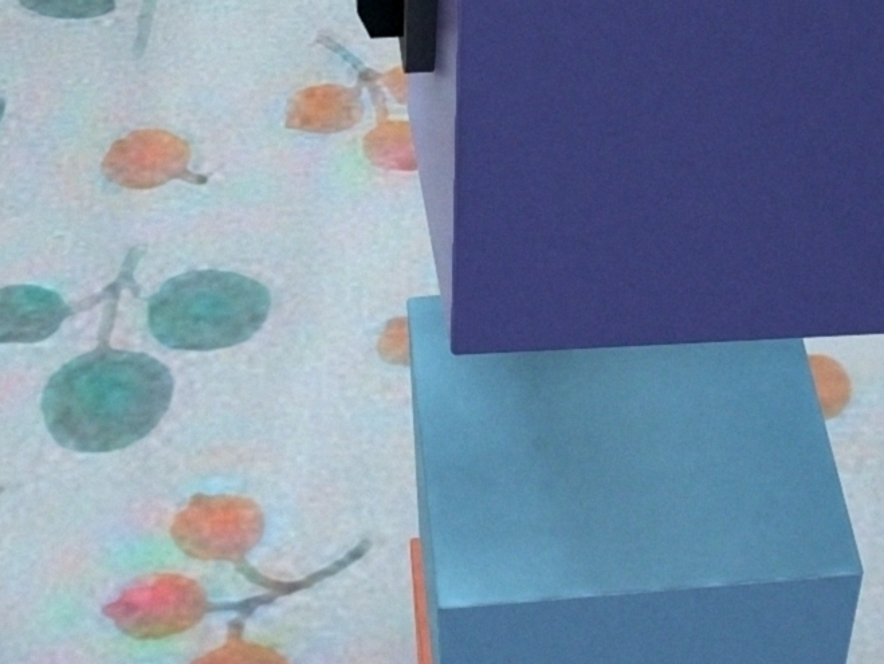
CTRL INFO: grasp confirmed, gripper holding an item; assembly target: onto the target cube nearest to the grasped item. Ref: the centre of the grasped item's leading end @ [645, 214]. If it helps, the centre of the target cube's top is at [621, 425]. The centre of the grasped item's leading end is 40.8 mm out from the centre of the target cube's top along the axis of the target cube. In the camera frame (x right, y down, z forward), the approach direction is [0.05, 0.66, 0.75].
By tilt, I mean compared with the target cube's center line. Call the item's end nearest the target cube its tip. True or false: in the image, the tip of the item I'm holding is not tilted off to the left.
False
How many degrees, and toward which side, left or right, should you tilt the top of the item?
2 degrees, left
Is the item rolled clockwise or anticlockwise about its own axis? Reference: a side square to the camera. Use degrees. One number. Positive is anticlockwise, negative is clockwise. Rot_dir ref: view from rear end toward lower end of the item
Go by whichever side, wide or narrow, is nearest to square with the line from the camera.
13
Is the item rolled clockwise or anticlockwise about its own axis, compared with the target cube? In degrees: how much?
1 deg anticlockwise
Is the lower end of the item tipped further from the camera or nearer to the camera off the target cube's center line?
nearer
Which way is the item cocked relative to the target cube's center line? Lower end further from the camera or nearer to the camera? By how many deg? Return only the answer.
11 deg nearer
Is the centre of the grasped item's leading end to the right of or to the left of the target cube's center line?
right
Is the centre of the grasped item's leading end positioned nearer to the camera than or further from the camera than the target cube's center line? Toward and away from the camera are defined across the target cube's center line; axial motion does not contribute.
further
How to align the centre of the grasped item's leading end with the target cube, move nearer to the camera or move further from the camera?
nearer
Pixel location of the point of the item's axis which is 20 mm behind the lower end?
[654, 108]
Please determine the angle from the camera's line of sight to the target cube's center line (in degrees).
40
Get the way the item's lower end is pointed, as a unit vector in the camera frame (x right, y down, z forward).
[0.00, 0.79, 0.62]
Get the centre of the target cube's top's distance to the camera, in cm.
40.1 cm
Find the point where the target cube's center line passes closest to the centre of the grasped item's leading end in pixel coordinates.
[629, 260]
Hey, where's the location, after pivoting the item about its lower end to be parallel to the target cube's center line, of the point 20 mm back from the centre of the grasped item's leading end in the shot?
[650, 122]
